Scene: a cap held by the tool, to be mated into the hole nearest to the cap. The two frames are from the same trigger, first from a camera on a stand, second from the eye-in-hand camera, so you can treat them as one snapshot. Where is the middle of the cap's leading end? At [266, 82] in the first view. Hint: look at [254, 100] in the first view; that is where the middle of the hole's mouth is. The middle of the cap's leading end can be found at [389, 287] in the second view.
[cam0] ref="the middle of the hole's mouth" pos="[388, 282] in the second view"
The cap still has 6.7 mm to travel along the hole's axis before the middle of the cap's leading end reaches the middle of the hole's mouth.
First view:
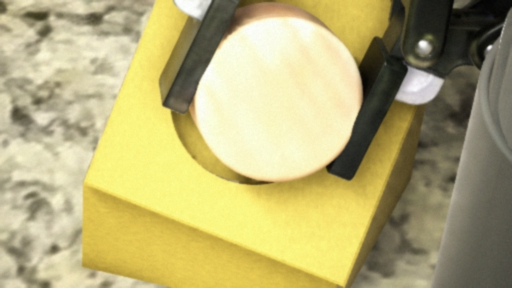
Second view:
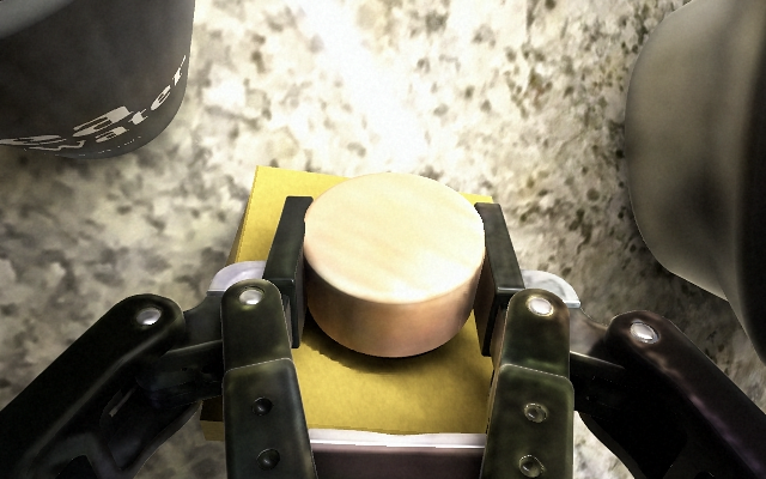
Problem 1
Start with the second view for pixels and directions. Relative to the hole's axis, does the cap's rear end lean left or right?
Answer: Left
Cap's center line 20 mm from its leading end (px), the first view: [278, 98]

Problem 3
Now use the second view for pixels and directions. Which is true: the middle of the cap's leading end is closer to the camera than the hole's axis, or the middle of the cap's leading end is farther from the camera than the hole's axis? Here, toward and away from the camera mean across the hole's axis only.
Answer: Closer

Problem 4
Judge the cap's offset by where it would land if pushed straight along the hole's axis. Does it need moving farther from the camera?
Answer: Yes.
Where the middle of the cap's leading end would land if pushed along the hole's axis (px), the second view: [385, 299]
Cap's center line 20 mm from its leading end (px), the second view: [392, 235]
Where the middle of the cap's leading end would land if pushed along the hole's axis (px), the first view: [264, 82]

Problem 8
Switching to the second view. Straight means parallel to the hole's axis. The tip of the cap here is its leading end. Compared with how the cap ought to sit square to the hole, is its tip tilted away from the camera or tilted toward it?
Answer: Toward it

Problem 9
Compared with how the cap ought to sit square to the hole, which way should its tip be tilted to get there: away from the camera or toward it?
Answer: Away from the camera
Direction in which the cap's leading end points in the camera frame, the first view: [-0.16, -0.25, 0.96]
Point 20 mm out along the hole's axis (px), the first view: [261, 102]

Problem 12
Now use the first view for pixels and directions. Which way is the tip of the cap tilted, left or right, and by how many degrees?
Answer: Left, 4 degrees

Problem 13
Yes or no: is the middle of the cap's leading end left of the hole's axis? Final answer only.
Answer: No

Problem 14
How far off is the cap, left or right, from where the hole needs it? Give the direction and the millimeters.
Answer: 2.8 mm right
